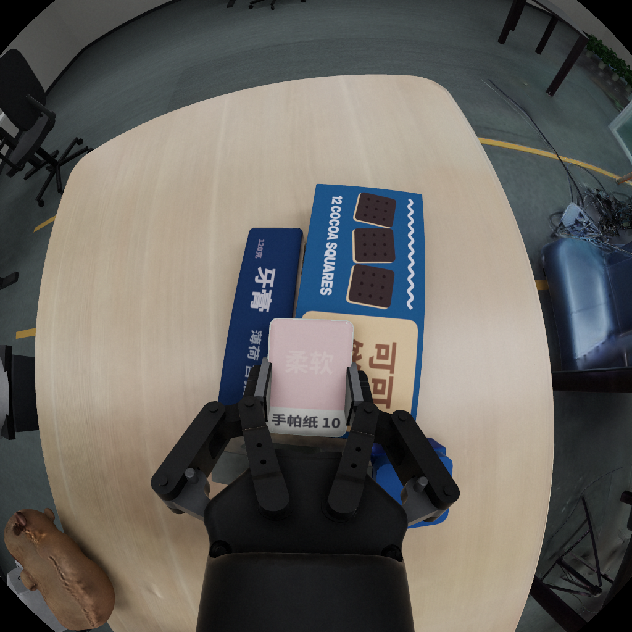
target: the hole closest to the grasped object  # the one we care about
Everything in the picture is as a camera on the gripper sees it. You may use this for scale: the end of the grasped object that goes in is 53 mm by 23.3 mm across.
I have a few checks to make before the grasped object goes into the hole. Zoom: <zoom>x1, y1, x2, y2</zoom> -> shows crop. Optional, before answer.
<zoom>190, 230, 440, 480</zoom>
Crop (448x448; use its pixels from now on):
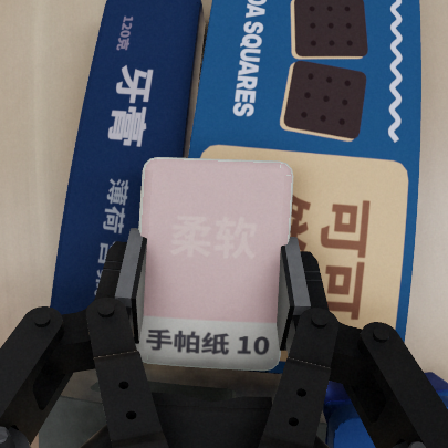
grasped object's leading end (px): (205, 363)
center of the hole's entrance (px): (163, 391)
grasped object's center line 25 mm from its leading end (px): (210, 298)
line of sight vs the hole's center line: 73°
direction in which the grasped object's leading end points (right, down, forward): [-0.07, 0.98, -0.20]
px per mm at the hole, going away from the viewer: 0.7

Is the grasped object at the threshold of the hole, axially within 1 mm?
no
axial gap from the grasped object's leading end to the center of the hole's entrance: 13.2 mm
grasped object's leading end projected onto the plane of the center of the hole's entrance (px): (203, 397)

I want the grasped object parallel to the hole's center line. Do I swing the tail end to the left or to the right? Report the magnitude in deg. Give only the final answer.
0°

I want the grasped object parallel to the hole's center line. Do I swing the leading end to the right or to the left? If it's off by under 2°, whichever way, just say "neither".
neither

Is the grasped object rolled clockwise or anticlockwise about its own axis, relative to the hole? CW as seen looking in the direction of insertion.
anticlockwise

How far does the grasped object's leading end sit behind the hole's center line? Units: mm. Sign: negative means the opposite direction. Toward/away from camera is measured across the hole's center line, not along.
-4.5

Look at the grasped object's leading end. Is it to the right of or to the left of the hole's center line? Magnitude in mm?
15.1 mm right

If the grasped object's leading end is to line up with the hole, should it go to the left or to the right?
left

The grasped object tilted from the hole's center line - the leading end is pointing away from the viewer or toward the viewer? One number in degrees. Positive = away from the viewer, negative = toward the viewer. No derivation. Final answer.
-1

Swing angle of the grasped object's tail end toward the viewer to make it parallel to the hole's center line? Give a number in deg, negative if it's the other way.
1
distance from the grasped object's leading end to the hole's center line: 15.8 mm
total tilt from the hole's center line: 1°
